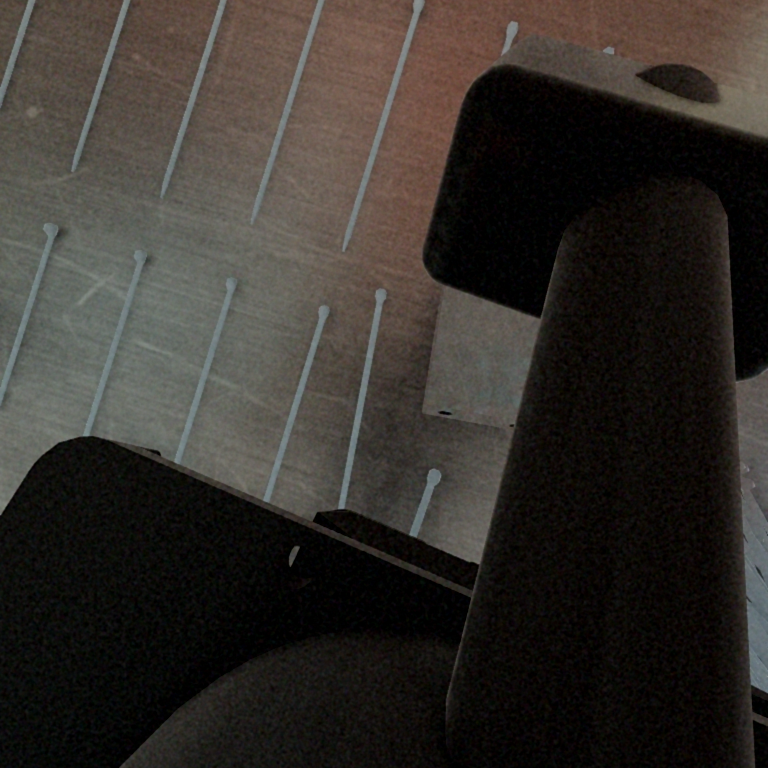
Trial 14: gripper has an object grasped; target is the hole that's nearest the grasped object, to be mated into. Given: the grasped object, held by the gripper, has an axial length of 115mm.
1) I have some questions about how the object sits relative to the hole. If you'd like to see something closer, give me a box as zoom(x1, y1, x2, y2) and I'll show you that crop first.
zoom(290, 360, 520, 590)
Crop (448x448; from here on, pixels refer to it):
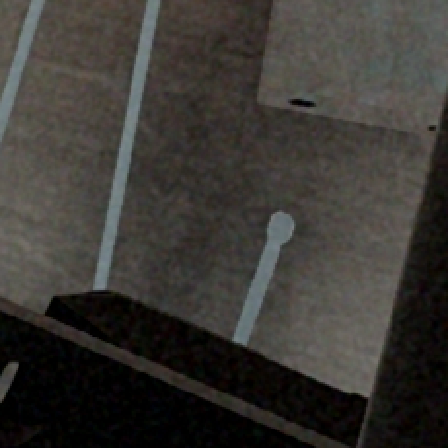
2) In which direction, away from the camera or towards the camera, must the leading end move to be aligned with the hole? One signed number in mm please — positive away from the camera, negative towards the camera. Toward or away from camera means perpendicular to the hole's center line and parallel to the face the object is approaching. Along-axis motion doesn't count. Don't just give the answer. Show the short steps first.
Leading end at (285, 213), hole at (301, 103)
Gap along the axis ≈ 19.9 mm
Pushed straight in, it lands at (300, 110)
Its miss has a component of 7.6 px away from the camera
Scale that way ≈ 1.28 px/mm
Offset = 7.6 / 1.28 = 5.9 mm
Answer: -5.9
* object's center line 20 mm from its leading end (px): (248, 319)
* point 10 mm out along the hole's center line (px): (294, 156)
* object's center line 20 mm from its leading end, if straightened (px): (269, 325)
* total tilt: 12°
